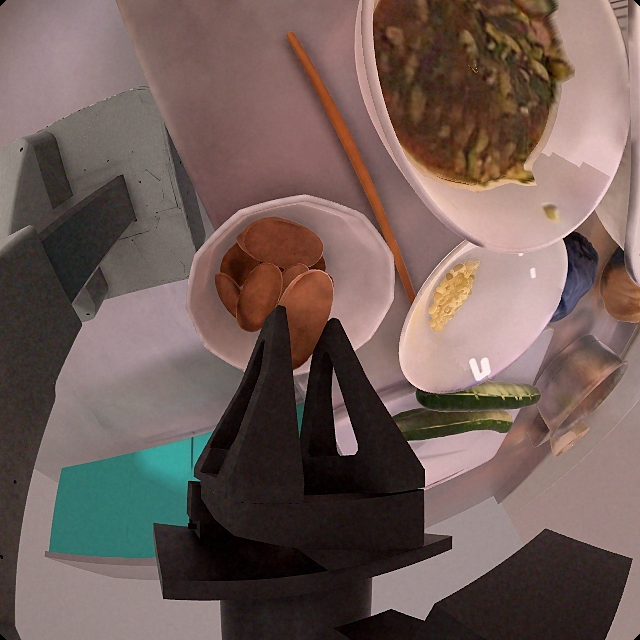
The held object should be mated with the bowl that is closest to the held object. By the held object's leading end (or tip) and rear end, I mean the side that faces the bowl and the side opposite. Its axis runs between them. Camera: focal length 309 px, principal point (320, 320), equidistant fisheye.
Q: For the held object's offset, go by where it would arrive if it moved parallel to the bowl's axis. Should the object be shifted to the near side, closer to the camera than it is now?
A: No

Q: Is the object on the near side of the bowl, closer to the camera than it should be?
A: Yes

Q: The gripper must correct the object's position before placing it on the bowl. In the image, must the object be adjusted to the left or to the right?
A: To the right

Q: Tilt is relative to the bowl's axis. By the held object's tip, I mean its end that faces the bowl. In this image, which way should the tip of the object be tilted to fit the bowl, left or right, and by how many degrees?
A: Right, 7.1 degrees

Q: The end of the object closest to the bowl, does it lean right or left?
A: It leans left.

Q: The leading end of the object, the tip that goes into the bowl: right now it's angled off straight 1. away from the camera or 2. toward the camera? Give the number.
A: 1
